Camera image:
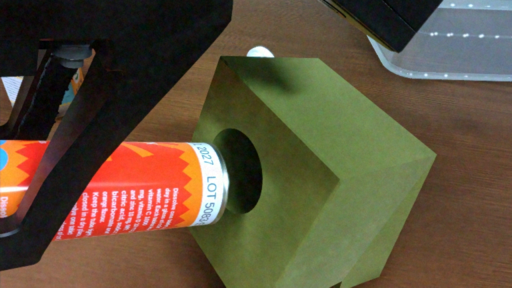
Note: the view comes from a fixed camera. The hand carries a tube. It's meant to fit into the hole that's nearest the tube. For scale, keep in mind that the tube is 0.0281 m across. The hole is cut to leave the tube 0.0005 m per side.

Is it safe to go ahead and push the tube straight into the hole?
No. Tilt the tube's rear end 8° down in the image and 5° towards the camera, pivoting on its leading end. Shift the tube 2.2 mm up in the image and 8.1 mm towards the camera. Then slide it straight in.

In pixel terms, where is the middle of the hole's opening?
(233, 171)

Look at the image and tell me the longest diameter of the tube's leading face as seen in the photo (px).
83 px

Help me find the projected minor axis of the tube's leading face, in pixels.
40 px

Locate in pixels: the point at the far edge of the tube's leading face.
(189, 187)

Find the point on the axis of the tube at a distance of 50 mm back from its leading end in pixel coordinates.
(47, 190)

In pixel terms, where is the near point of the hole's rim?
(261, 165)

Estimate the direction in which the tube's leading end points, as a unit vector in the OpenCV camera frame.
[0.82, 0.01, 0.57]

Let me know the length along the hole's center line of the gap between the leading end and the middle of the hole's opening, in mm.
5.7 mm

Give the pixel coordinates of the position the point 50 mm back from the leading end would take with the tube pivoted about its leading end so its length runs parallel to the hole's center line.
(53, 215)

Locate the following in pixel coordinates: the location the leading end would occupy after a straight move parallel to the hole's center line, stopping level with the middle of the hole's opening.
(221, 180)
